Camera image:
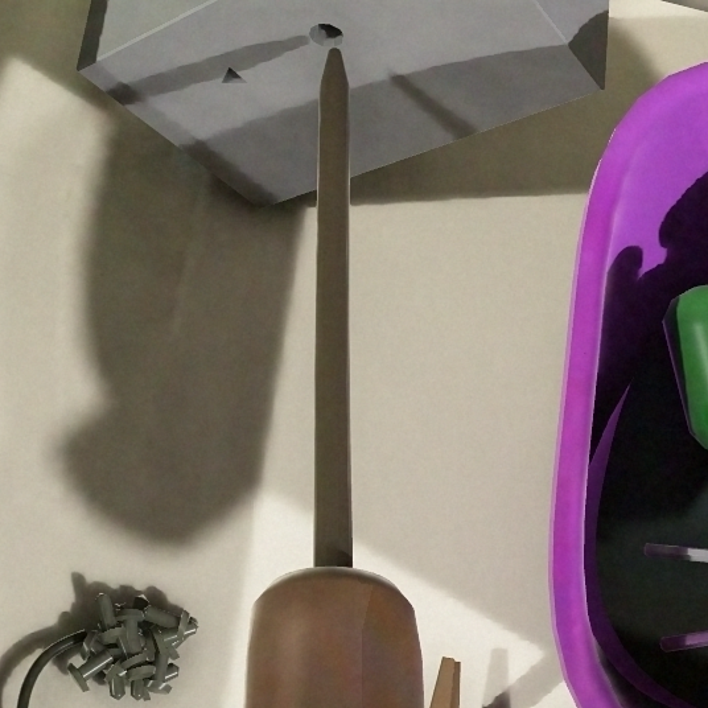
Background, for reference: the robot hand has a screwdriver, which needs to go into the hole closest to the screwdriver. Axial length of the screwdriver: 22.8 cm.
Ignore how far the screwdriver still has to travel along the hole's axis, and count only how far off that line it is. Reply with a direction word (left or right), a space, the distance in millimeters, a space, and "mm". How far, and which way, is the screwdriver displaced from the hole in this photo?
right 1.9 mm
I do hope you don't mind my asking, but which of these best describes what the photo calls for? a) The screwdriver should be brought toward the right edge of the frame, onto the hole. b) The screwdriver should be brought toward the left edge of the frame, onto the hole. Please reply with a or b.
b
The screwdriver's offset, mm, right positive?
1.9 mm
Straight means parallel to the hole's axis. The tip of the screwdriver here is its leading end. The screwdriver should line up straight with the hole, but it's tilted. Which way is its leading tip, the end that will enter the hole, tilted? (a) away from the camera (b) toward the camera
a
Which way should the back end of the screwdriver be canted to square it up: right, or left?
It should be canted left.
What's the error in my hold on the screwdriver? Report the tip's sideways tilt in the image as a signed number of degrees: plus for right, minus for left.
-5°
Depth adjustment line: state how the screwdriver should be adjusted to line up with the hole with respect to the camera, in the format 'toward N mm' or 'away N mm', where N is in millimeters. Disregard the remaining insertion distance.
away 3.1 mm
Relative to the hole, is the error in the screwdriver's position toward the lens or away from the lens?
Toward the lens
